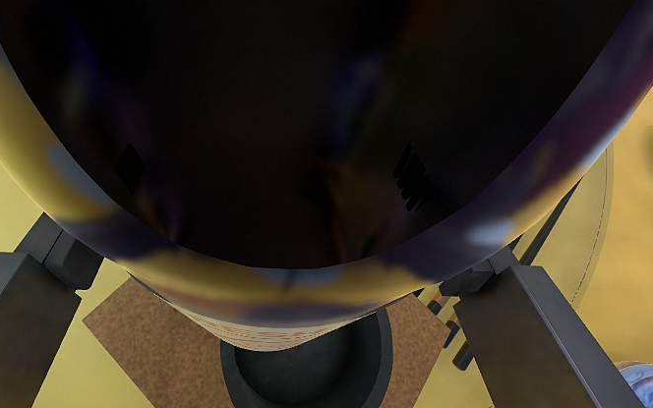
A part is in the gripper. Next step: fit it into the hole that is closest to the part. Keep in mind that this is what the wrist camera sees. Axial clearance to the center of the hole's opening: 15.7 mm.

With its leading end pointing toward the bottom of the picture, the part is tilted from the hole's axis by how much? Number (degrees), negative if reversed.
12
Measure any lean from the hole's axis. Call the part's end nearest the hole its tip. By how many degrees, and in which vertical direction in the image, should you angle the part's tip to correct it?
12° up
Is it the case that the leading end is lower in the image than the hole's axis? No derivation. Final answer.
no
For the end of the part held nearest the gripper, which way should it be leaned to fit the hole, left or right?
right
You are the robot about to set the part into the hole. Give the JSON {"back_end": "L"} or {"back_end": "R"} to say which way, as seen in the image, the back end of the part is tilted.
{"back_end": "L"}
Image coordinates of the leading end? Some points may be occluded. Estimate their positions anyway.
[266, 263]
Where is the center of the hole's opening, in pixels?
[311, 335]
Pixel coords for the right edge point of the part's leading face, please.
[331, 261]
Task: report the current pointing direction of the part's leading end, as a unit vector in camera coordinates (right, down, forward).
[-0.06, 0.56, 0.83]
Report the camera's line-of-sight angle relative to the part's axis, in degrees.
16°
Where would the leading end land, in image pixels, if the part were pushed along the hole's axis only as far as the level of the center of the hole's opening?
[261, 265]
